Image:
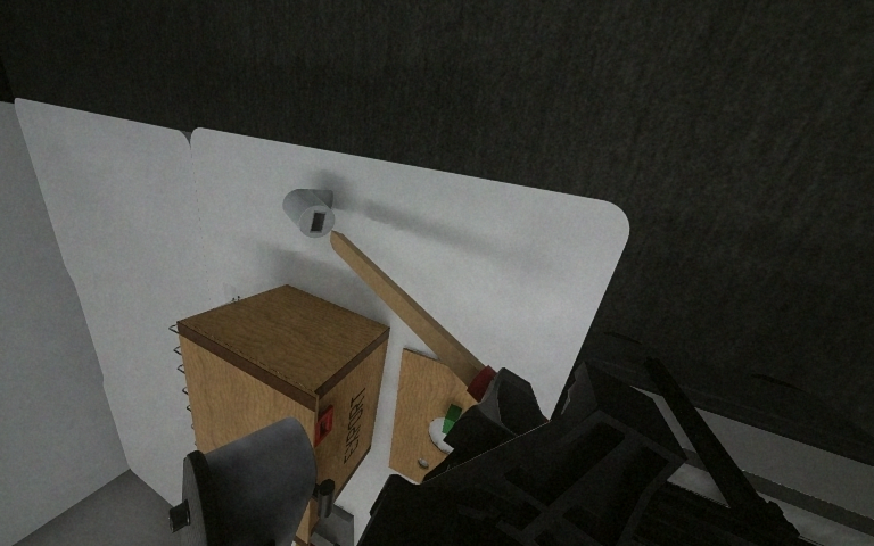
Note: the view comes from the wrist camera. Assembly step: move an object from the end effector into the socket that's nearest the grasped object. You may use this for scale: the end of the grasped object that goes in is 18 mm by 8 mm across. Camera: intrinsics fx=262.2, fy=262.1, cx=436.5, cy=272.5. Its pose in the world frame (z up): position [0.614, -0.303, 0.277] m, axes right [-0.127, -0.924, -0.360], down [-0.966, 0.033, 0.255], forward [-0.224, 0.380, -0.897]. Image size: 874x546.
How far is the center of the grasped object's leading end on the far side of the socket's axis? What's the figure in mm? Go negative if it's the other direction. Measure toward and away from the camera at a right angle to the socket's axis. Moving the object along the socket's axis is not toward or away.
7
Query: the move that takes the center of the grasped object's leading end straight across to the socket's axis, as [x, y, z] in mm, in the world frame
[4.5, -0.6, 5.2]
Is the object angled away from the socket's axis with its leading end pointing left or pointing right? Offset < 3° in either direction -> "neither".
neither
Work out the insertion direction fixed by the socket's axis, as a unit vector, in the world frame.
[0.51, 0.79, -0.34]
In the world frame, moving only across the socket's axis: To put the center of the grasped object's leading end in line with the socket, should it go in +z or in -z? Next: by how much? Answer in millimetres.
5 mm +z
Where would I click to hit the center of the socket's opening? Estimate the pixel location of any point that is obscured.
(318, 222)
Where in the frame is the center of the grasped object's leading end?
(331, 235)
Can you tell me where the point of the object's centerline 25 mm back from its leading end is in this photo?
(343, 247)
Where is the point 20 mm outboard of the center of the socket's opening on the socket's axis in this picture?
(326, 231)
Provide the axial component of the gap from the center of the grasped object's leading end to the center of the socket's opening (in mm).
21
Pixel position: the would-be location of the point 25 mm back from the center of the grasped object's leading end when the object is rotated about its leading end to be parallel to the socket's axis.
(343, 247)
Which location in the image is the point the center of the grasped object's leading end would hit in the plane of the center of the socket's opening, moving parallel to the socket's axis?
(322, 226)
